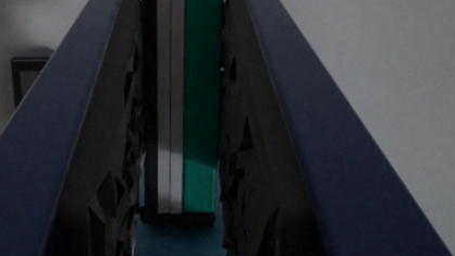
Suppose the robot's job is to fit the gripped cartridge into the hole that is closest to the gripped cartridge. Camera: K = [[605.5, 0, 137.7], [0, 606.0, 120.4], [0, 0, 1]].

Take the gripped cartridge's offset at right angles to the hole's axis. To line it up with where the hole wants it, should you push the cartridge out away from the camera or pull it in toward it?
Push out
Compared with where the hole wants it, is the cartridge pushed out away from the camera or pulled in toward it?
Pulled in
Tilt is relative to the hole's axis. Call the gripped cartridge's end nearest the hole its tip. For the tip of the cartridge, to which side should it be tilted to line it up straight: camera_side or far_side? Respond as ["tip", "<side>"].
["tip", "camera_side"]
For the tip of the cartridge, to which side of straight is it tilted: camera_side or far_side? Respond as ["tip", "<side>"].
["tip", "far_side"]
